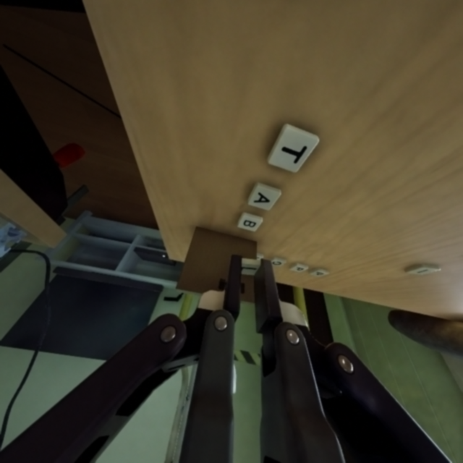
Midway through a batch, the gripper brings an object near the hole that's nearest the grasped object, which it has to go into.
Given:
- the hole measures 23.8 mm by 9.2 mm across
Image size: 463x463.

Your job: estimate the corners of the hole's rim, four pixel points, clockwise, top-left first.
(220, 278), (244, 283), (244, 294), (218, 289)
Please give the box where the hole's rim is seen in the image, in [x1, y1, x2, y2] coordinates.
[218, 278, 244, 294]
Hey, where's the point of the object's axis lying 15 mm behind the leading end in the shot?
(249, 263)
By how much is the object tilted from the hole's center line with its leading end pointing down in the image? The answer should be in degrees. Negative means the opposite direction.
6
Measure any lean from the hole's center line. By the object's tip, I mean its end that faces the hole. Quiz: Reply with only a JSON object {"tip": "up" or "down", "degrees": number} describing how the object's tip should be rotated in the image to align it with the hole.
{"tip": "up", "degrees": 6}
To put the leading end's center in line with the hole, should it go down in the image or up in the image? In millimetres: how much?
Down, 5.6 mm
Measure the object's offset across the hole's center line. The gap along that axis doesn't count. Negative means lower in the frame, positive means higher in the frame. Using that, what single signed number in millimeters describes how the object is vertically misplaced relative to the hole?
+5.6 mm
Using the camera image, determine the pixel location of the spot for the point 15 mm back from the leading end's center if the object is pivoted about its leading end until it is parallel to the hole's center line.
(252, 266)
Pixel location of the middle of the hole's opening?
(232, 286)
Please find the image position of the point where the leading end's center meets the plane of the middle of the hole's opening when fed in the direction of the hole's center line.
(235, 279)
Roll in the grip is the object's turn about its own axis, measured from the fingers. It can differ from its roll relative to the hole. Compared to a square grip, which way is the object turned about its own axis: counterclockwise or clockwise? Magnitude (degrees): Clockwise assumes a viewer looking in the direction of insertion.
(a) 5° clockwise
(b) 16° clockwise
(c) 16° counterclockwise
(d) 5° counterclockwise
d
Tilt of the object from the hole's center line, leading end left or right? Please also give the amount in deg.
Right, 7°
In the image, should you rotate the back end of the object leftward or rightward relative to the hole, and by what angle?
Rightward, 7°
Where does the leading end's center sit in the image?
(244, 272)
